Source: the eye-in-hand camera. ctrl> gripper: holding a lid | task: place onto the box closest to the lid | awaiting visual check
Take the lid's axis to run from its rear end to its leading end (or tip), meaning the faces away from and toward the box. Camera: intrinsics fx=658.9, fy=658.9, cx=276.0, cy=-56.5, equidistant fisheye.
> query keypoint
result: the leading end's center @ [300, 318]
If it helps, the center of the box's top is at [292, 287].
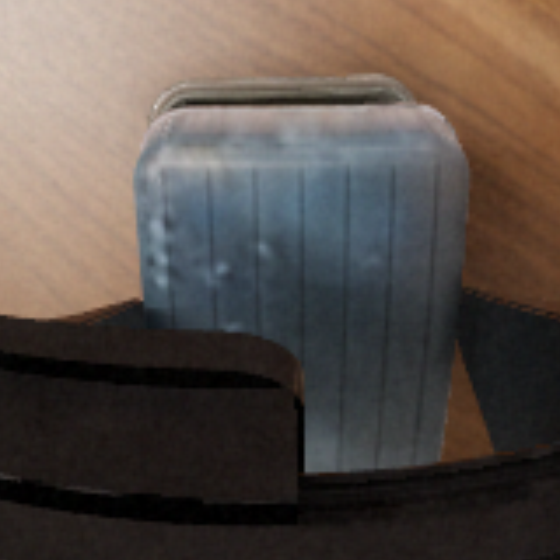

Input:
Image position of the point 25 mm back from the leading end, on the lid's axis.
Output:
[303, 372]

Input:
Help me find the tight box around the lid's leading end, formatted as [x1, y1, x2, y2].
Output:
[138, 100, 458, 467]

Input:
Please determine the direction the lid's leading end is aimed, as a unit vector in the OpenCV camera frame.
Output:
[0.01, 0.01, 1.00]

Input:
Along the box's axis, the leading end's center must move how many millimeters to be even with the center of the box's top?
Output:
Can't tell exactly from this far: roughly 0 to 18 mm. A closer look would settle it.

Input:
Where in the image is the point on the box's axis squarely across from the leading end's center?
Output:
[298, 304]

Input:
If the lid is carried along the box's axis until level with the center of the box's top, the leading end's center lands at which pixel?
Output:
[294, 300]

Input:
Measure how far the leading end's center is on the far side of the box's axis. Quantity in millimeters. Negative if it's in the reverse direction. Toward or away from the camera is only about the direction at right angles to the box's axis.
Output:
+4

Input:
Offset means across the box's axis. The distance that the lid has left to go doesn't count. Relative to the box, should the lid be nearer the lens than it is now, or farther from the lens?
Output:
Nearer

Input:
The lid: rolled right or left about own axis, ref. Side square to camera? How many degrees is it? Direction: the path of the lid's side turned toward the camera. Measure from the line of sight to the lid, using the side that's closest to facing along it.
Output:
right, 2°

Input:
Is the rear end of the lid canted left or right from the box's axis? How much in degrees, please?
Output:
left, 8°

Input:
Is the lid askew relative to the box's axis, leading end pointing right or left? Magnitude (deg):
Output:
right, 8°

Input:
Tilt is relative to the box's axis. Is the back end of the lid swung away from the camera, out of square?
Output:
Yes

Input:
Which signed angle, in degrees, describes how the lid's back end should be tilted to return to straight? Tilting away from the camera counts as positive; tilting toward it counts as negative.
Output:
-9°

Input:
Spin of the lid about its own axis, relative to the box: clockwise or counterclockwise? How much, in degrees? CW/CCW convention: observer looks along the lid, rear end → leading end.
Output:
0°
